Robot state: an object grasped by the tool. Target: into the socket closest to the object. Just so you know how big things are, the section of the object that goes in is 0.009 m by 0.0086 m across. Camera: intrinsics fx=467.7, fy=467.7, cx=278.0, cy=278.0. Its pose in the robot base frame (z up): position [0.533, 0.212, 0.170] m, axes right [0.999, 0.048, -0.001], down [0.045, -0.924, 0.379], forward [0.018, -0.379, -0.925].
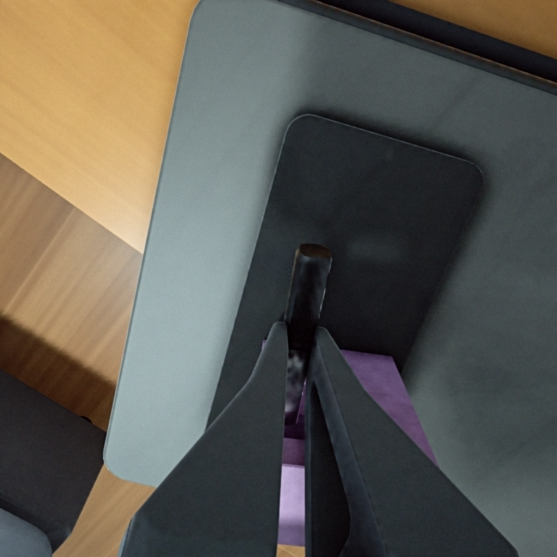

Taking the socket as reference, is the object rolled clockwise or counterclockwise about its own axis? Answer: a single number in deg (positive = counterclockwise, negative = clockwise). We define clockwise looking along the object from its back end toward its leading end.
6.3

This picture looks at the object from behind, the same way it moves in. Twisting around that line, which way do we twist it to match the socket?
Clockwise.
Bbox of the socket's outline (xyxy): [274, 412, 311, 439]
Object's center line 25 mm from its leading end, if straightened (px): (295,350)
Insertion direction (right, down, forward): [-0.14, 0.92, 0.38]
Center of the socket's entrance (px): (292,425)

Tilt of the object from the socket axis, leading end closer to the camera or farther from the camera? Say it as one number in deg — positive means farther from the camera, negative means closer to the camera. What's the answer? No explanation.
8.7

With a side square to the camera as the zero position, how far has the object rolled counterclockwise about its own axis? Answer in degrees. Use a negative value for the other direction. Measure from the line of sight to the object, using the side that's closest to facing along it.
14.1

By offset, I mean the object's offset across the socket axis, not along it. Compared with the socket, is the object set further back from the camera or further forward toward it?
Further back

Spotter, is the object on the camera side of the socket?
No

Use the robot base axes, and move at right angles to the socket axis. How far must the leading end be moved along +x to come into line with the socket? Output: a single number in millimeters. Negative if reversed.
3
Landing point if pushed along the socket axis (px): (282,420)

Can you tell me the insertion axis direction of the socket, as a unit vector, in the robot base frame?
[-0.10, -1.00, 0.00]

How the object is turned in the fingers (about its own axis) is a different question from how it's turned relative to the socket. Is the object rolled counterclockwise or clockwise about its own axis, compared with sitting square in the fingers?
Counterclockwise

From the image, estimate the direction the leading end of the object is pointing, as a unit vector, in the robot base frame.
[-0.08, -0.99, -0.15]
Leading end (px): (282,417)
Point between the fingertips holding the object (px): (297,339)
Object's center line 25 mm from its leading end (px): (294,357)
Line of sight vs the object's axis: 43.1 degrees

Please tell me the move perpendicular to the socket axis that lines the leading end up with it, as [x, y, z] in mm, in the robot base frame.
[3.3, -0.3, 2.0]

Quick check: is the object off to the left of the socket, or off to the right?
It's off to the left.

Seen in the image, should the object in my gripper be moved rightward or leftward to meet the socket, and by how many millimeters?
Rightward, 4 mm
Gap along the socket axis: 1 mm
